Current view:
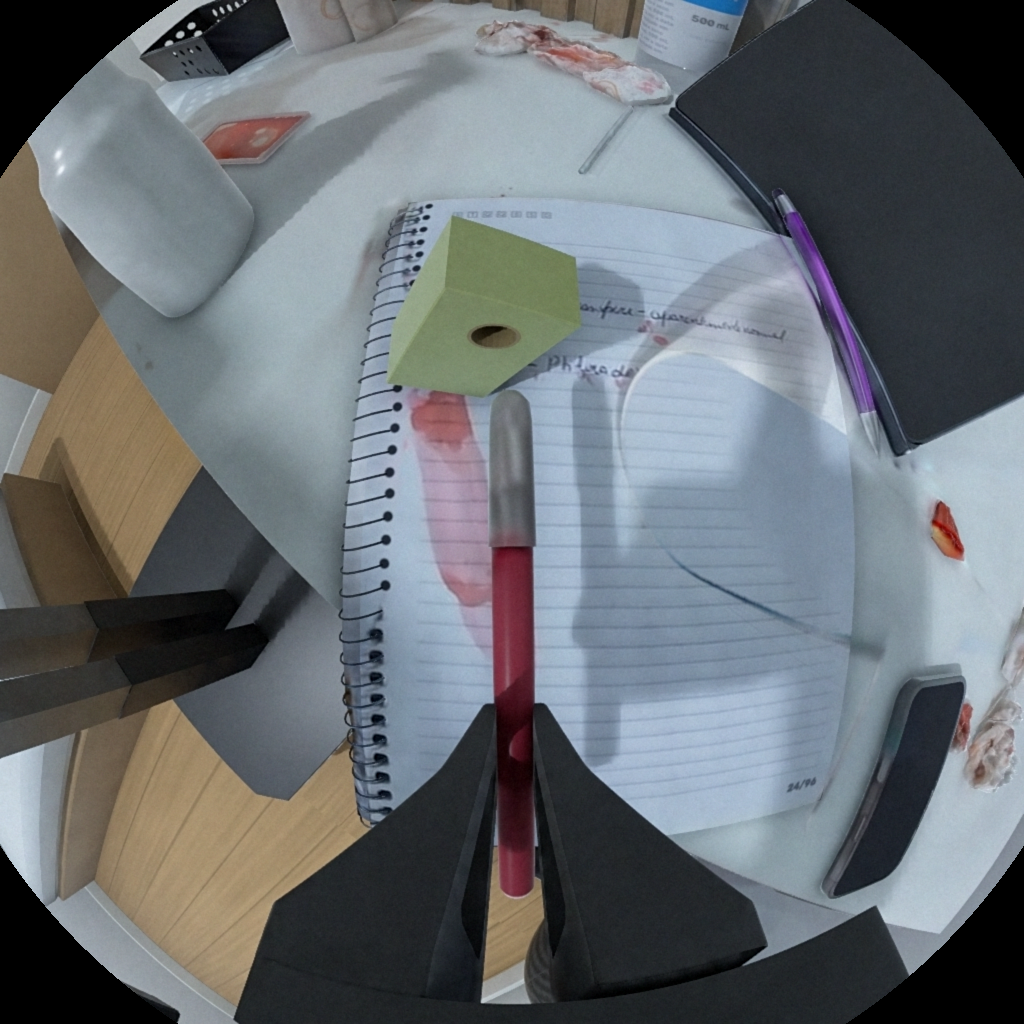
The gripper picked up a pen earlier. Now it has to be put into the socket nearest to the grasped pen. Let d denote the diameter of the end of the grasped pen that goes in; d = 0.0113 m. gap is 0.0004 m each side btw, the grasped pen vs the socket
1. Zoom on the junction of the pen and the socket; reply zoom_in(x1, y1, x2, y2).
zoom_in(360, 260, 670, 570)
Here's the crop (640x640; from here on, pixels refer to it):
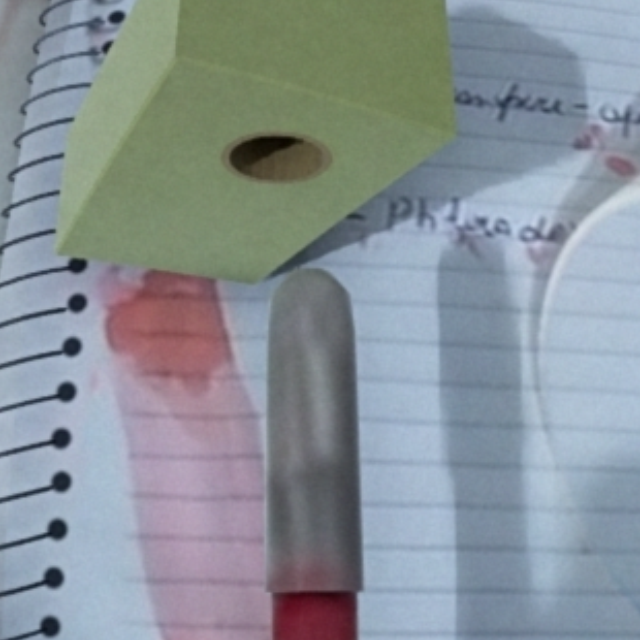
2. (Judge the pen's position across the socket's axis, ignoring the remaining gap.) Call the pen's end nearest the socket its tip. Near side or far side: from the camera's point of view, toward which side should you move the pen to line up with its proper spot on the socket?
Near side
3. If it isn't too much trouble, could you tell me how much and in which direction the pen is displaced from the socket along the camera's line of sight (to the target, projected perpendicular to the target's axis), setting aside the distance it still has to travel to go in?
5.2 mm away from the camera
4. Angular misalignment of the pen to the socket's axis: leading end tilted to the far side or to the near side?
far side
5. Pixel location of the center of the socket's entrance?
(276, 159)
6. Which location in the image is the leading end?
(310, 272)
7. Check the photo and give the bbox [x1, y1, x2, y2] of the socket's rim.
[228, 135, 324, 180]
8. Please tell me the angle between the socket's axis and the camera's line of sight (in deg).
61°
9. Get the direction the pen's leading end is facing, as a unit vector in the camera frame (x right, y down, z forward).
[-0.01, -0.99, 0.13]
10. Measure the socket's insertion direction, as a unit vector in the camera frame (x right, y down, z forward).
[0.00, -1.00, 0.10]
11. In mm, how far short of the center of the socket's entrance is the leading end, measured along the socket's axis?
13.9 mm
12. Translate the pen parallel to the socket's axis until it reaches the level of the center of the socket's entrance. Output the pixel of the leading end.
(310, 177)
